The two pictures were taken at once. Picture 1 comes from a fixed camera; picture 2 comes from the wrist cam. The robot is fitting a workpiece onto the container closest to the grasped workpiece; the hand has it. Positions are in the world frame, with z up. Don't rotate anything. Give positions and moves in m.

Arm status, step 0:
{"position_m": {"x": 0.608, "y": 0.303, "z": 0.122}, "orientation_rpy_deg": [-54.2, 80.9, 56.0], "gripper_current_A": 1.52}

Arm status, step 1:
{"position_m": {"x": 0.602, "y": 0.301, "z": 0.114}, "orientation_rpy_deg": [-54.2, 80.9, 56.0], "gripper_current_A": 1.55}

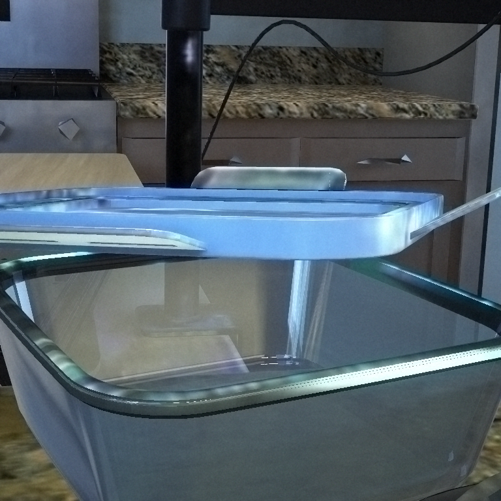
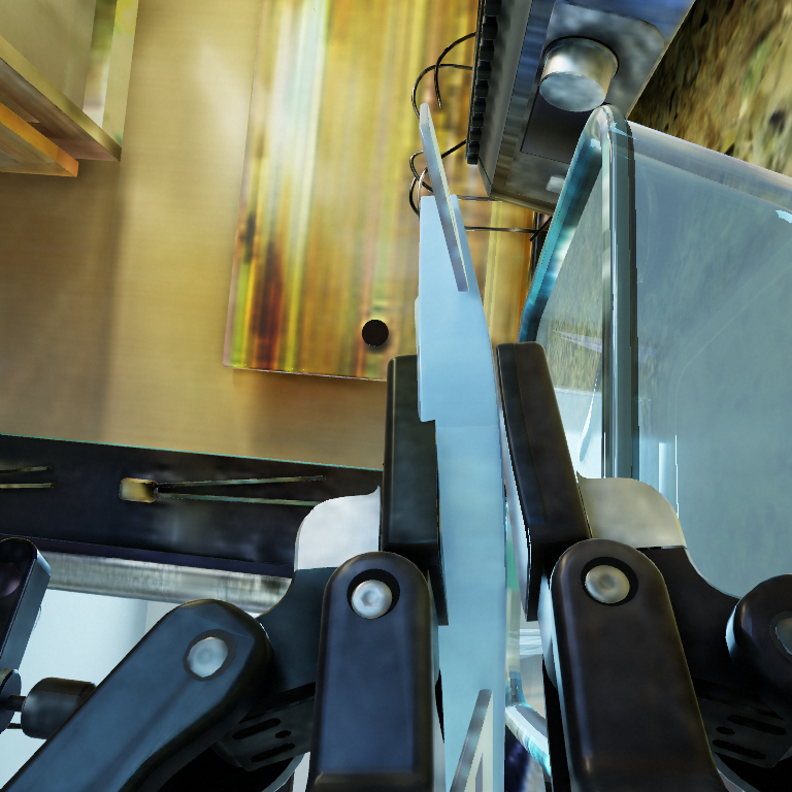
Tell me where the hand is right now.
{"x": 0.602, "y": 0.301, "z": 0.114}
